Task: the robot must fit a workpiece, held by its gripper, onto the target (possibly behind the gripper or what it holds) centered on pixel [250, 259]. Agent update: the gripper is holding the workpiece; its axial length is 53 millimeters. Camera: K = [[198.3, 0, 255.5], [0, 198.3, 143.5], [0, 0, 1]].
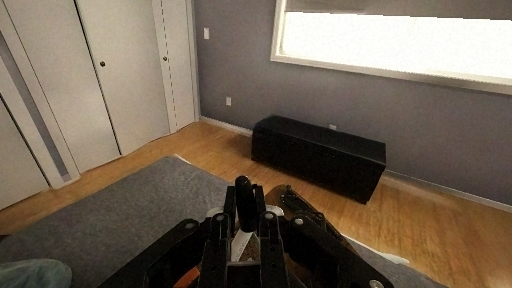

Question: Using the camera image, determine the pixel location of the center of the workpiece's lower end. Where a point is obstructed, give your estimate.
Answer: (249, 224)

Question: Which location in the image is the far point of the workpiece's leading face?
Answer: (249, 217)

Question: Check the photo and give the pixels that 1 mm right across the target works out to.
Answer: 1.0

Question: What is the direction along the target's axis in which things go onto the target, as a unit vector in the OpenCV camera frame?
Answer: [-0.03, 0.88, 0.47]

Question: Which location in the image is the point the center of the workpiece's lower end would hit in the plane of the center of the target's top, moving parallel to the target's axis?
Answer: (249, 251)

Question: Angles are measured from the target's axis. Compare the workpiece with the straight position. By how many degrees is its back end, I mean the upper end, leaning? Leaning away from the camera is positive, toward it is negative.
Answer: +4.6°

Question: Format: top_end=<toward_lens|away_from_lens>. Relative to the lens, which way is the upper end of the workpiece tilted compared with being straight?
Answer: top_end=away_from_lens

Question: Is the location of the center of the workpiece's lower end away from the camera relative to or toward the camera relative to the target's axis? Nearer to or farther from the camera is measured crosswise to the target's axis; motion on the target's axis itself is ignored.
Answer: Away

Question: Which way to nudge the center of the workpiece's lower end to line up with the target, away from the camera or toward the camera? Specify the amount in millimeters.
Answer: Toward, 7.9 mm

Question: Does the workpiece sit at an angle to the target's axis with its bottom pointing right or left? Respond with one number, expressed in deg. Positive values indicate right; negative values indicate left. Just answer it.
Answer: 7.8

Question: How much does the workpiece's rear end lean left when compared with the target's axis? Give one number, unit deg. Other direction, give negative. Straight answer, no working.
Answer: 7.8
